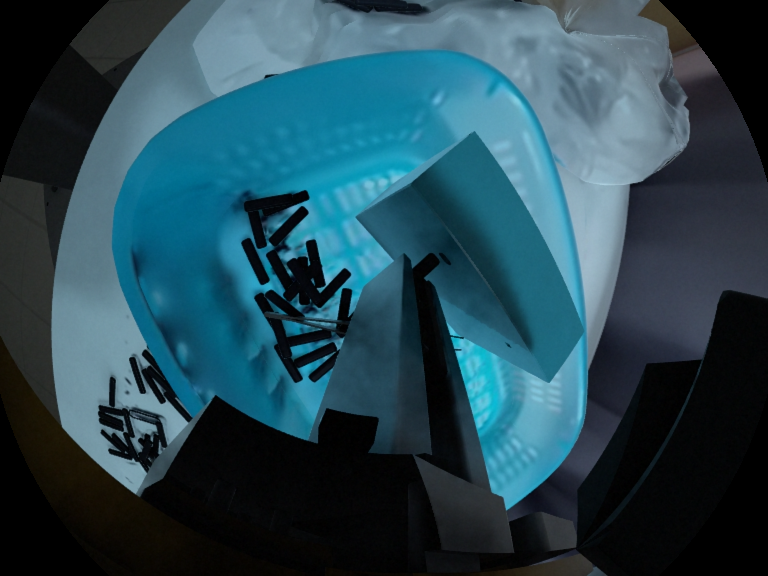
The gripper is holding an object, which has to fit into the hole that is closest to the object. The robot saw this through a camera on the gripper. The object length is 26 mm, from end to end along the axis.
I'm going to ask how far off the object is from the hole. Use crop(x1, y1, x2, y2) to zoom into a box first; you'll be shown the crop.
crop(390, 190, 490, 290)
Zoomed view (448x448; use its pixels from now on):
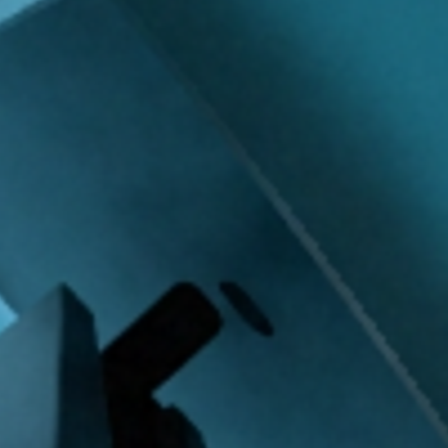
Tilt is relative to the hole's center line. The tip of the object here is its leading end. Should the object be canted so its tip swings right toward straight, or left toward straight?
Left
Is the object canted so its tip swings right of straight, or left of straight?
Right
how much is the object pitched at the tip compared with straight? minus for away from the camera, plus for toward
+14.8°
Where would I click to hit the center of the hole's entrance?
(247, 309)
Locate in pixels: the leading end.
(208, 298)
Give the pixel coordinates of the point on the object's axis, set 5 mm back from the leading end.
(161, 340)
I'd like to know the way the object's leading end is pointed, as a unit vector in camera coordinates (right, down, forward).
[0.73, -0.67, -0.15]
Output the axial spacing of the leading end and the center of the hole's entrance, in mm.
1.5 mm
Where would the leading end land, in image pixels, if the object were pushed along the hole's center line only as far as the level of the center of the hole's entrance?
(221, 285)
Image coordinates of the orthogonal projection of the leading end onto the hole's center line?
(234, 322)
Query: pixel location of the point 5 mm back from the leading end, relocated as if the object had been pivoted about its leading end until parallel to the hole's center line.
(166, 341)
